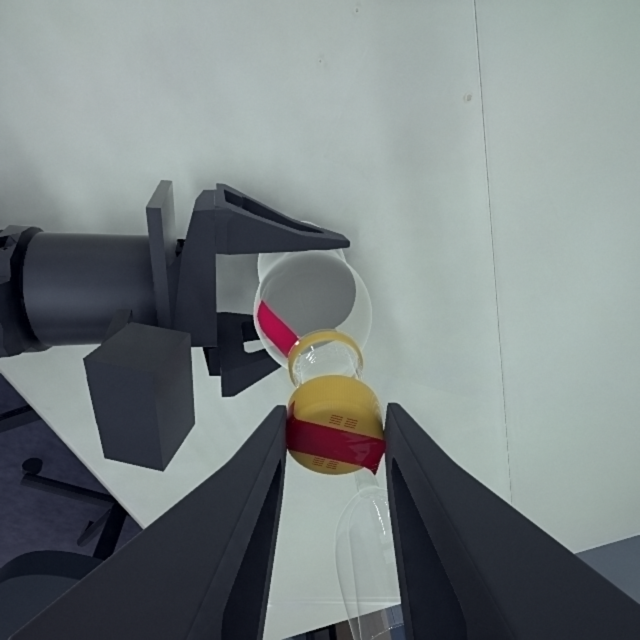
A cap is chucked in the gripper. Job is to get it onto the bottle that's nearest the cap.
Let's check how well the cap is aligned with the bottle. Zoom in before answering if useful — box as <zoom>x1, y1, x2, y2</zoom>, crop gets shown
<zoom>240, 280, 450, 490</zoom>
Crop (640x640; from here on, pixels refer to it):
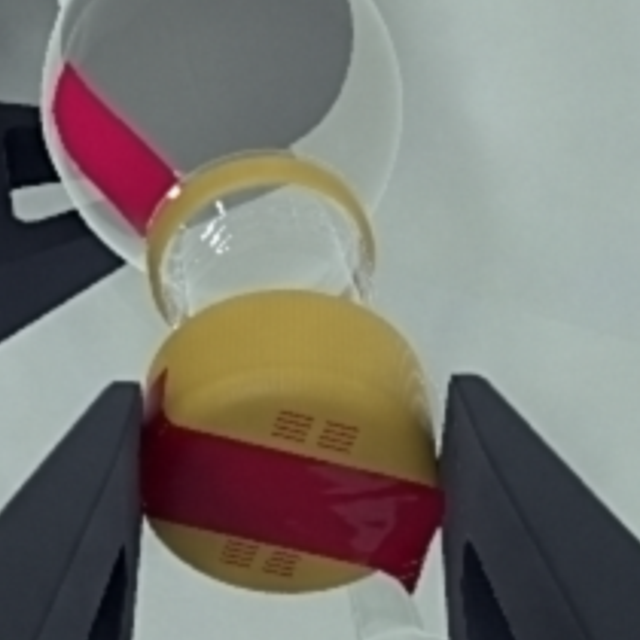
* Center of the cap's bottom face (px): [285, 403]
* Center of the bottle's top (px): [277, 326]
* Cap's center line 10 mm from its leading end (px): [286, 474]
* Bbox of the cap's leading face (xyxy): [144, 288, 427, 505]
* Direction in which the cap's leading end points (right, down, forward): [0.02, -0.48, 0.88]
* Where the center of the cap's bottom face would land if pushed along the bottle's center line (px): [257, 271]
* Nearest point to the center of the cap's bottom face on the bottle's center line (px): [308, 462]
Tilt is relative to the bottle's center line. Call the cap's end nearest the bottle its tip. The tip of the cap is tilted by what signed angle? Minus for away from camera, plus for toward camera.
-2°
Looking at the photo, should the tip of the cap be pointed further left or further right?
It should be pointed further left.
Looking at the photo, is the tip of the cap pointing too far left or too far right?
It's pointing too far right.
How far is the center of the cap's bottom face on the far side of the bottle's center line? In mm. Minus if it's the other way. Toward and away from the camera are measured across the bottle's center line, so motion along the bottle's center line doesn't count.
-9
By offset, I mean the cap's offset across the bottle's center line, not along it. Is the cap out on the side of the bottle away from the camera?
No
